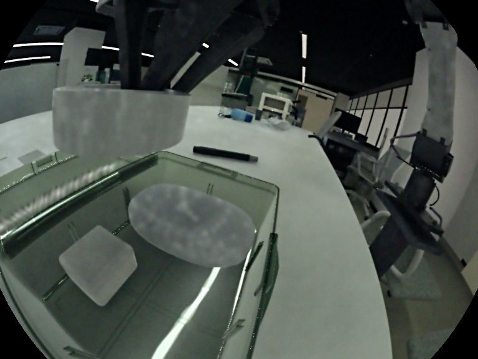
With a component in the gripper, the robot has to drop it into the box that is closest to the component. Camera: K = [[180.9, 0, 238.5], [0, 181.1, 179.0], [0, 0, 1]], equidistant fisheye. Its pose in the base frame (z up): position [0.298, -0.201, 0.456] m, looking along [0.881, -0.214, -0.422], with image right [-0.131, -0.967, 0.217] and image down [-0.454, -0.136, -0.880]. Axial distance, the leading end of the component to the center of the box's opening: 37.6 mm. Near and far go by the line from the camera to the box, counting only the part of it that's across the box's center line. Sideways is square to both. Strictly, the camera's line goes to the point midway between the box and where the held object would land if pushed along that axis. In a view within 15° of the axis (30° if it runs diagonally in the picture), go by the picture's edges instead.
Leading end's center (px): (120, 130)
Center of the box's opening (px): (159, 215)
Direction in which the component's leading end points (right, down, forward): [-0.27, 0.86, 0.43]
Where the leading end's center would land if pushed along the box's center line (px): (124, 197)
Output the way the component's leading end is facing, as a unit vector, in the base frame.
[0.02, 0.05, -1.00]
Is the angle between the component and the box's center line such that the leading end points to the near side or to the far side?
Far side
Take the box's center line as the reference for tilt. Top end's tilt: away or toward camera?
toward
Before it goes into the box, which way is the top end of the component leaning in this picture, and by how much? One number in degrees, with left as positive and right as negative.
-2°
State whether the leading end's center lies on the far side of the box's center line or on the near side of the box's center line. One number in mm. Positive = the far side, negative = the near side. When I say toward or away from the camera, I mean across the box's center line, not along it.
19.1
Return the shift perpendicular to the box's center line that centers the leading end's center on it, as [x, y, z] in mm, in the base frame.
[-10.8, -24.2, 0.0]
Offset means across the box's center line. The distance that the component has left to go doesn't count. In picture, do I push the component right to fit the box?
Yes
